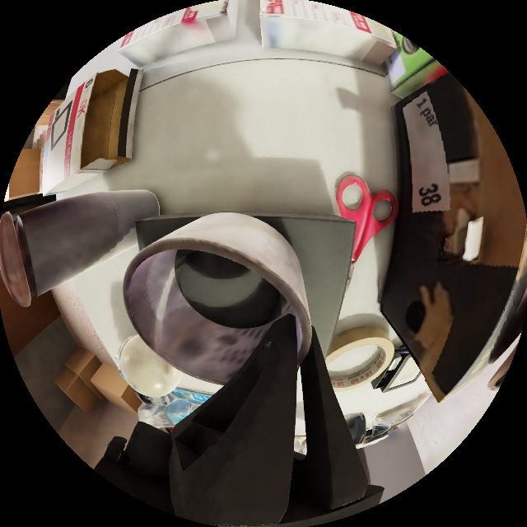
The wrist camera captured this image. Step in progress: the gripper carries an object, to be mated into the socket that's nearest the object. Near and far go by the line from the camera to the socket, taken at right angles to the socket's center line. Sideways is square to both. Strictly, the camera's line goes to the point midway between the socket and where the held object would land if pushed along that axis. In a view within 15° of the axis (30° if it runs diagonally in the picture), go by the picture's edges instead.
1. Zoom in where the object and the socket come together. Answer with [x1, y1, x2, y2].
[30, 110, 340, 420]
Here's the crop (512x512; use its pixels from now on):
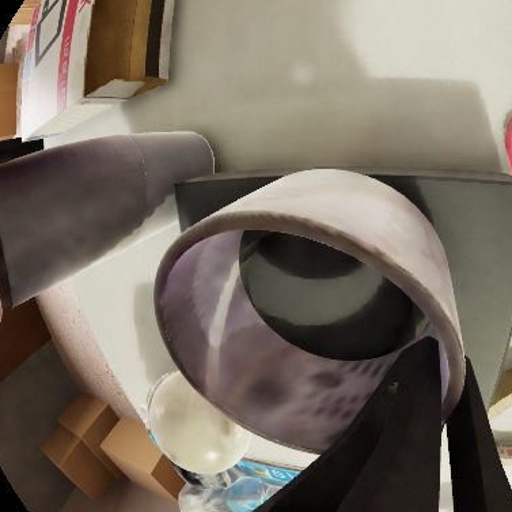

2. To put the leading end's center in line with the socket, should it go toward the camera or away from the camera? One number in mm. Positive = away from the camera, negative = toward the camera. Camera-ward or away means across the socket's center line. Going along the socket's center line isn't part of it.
24

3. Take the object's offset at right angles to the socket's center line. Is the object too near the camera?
Yes

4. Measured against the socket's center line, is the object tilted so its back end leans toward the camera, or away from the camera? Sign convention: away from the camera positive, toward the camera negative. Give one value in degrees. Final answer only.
5

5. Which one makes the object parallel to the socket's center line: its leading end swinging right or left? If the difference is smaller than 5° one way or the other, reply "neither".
neither

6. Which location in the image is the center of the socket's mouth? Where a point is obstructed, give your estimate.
(312, 327)

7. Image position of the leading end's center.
(332, 284)

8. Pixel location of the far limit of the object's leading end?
(300, 354)

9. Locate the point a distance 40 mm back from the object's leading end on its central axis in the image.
(294, 369)

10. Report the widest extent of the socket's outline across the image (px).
199 px

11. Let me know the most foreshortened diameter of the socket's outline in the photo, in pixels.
160 px

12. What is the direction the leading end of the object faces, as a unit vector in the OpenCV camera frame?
[0.09, -0.42, 0.90]

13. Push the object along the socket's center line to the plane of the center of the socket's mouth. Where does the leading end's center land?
(334, 279)
